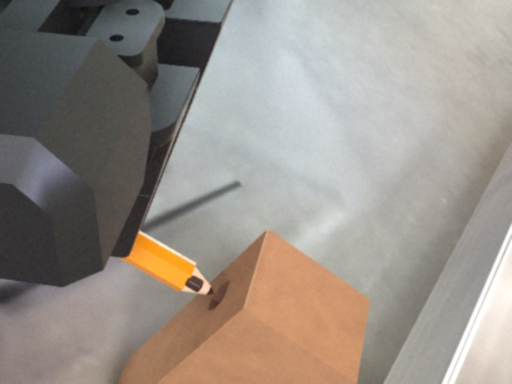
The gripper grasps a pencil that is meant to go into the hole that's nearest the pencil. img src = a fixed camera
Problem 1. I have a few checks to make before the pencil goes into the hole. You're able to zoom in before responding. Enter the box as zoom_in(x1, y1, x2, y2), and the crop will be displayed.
zoom_in(110, 180, 260, 330)
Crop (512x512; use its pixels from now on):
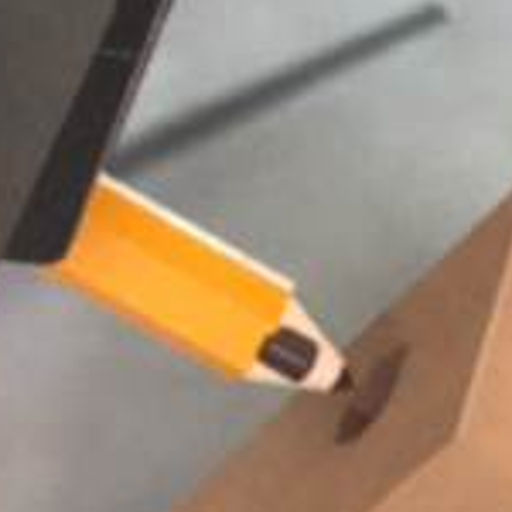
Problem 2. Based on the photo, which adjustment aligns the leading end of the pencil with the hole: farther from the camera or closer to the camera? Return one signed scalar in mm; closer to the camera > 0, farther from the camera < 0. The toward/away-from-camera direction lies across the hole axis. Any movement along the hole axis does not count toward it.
-0.1
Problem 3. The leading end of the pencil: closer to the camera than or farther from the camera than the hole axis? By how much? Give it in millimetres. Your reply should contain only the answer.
0.1 mm closer
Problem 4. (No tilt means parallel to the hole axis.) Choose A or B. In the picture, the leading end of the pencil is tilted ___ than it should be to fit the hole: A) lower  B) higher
B
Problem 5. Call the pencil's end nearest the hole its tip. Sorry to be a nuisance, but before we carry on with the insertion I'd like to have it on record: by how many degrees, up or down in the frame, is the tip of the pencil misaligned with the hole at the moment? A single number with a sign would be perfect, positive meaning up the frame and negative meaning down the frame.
+3.7°
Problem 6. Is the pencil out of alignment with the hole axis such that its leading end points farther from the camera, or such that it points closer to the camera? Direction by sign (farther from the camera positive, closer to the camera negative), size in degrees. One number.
-2.7
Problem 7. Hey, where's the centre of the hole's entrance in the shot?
(371, 395)
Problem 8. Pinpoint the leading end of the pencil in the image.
(358, 389)
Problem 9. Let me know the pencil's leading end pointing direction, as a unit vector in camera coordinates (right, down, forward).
[0.84, 0.50, 0.20]
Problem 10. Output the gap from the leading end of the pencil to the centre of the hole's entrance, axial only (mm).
1.4
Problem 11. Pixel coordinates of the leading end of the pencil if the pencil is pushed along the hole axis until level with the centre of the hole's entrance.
(370, 397)
